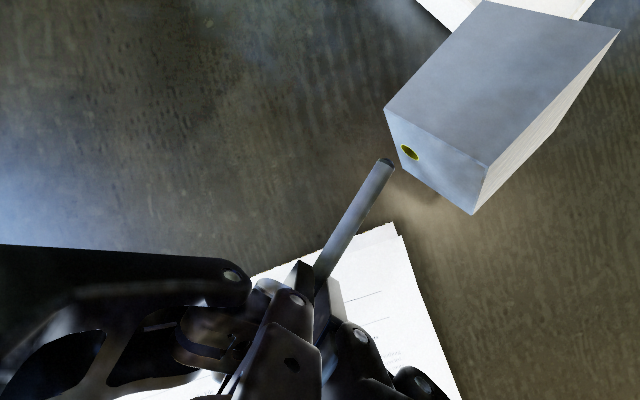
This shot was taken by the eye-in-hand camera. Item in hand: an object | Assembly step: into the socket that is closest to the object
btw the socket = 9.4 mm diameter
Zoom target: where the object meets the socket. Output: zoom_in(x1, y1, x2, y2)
zoom_in(320, 90, 440, 210)
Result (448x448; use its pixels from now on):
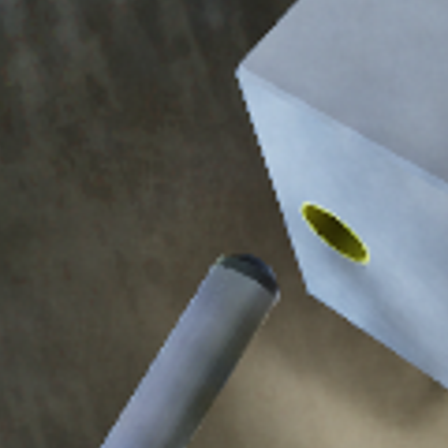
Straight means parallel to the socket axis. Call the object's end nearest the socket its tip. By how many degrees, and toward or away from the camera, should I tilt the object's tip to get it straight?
5 degrees, toward the camera.
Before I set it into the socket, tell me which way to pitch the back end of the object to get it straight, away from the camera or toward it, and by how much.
Away from the camera by 5°
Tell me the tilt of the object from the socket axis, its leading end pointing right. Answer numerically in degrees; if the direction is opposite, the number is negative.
-11
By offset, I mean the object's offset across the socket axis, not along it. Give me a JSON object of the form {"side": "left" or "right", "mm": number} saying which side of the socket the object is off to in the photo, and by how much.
{"side": "left", "mm": 4.3}
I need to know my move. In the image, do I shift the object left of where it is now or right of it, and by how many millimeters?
Right of it, 4.3 mm
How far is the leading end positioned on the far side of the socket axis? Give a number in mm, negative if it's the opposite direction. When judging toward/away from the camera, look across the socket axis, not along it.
0.1
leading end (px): (259, 259)
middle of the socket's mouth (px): (334, 233)
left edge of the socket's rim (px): (304, 206)
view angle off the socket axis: 73 degrees
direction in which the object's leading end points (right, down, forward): [0.53, -0.85, 0.05]
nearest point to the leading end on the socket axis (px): (287, 284)
